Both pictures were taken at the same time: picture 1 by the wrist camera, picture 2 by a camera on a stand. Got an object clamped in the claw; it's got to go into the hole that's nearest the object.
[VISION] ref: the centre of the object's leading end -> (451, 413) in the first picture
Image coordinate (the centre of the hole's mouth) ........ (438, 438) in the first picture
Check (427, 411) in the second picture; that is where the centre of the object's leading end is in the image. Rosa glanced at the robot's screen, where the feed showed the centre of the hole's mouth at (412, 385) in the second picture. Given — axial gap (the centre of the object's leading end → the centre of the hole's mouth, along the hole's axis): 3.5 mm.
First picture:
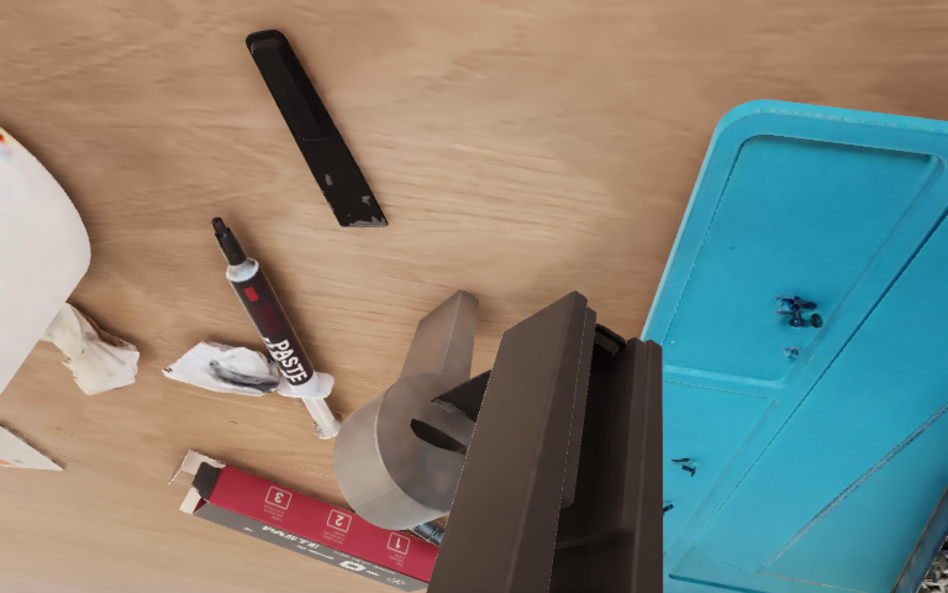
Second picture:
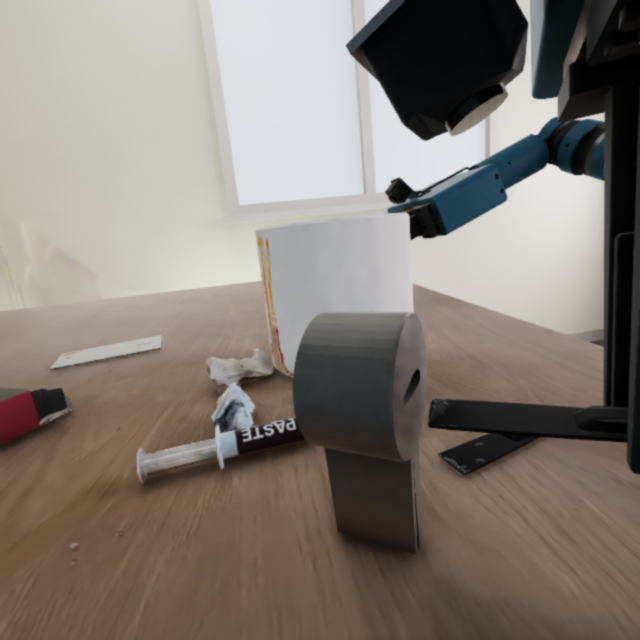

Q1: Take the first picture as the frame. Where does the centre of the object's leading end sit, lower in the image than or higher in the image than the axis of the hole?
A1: Higher
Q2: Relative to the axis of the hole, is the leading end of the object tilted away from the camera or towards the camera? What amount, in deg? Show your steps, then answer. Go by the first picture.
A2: If it were straight, the object would be seen about 39° from end-on
It's seen about 36° from end-on
Its tail end leans 39 - 36 = 3° towards the camera, so its leading end points away from the camera
=> Away, 3°
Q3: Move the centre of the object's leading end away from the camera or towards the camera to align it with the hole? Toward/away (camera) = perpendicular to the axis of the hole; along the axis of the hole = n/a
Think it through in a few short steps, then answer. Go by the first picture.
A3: The first picture: leading end at (451, 413), hole at (438, 438)
The second picture: leading end at (427, 411), hole at (412, 385)
Let g be the gap along the axis, d the offset away from the first picture's camera, and s the offset downward in the first picture
s ≈ -4.2 mm
In the first picture it looks 6.1 mm out along the axis: 0.6 g + 0.8 d + 0.02 s = 6.1
In the second picture it looks 4.0 mm out along the axis: 0.98 g - 0.07 d - 0.21 s = 4.0
Solving: g = 3.5 mm, d = 5.1 mm
=> Towards
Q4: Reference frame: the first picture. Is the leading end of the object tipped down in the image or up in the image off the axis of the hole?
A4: Up
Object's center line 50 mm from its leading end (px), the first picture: (578, 354)
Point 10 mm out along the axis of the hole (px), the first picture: (459, 427)
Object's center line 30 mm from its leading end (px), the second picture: (567, 419)
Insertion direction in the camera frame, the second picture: [-0.89, -0.01, 0.45]
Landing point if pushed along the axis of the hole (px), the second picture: (413, 409)
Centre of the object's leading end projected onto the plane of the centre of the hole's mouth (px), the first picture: (444, 417)
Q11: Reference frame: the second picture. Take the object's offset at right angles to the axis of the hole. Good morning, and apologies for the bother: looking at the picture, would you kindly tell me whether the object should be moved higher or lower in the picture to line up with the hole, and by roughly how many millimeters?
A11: Higher, by 6.1 mm
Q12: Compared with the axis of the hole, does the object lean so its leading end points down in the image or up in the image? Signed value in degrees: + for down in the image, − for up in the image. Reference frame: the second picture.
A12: 3
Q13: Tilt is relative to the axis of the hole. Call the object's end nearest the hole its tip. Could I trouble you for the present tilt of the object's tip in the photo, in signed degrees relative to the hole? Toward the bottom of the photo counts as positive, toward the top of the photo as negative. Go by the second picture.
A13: +3°
